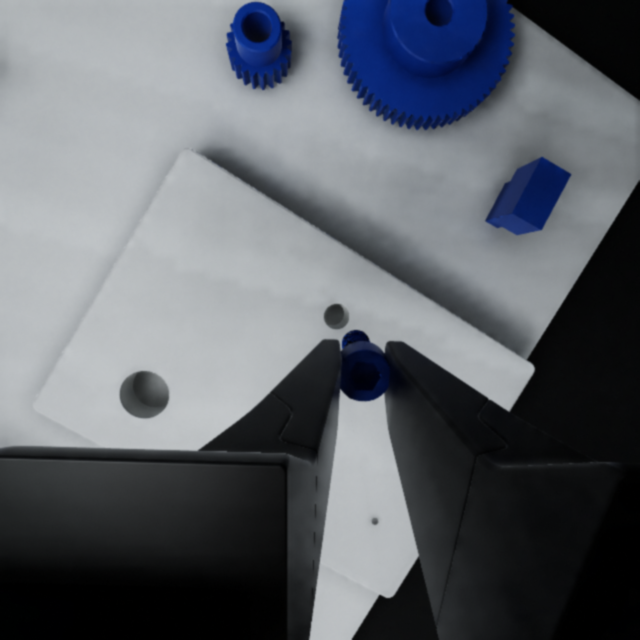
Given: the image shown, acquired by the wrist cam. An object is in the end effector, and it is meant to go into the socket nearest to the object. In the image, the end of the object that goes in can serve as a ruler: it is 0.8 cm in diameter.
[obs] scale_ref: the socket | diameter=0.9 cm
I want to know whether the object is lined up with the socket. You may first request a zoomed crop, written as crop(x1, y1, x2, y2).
crop(280, 280, 390, 390)
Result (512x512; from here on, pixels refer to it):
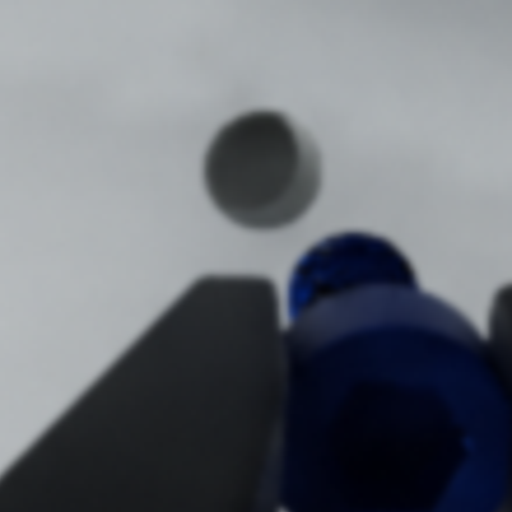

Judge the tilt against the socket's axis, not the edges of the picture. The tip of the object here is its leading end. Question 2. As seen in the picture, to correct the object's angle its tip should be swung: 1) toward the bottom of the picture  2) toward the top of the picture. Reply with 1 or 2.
1

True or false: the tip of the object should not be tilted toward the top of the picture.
True

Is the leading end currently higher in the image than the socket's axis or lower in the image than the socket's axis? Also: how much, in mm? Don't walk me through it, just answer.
5.3 mm lower

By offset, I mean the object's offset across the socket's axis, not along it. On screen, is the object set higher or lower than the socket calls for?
lower

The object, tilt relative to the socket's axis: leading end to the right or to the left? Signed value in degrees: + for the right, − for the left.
5

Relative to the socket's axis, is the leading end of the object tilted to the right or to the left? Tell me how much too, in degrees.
5° right

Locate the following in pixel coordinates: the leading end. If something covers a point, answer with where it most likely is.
(351, 292)

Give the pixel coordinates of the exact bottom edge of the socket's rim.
(264, 228)

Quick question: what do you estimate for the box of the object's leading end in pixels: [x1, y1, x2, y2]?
[287, 229, 416, 354]

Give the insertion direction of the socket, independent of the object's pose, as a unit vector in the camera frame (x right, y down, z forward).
[-0.08, -0.08, 0.99]

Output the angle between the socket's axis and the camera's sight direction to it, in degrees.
8

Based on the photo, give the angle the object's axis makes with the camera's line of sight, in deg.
16

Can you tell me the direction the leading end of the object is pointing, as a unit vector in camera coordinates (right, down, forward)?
[0.01, -0.22, 0.98]

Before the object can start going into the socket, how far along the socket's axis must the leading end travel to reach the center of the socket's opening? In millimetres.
Unclear when looking along the axis: roughly 28 to 45 mm. A look from the side would help.

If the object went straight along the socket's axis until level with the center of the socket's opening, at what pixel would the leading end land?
(286, 237)

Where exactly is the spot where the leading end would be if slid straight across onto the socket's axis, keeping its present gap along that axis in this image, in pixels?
(325, 207)

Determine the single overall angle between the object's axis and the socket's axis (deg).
9
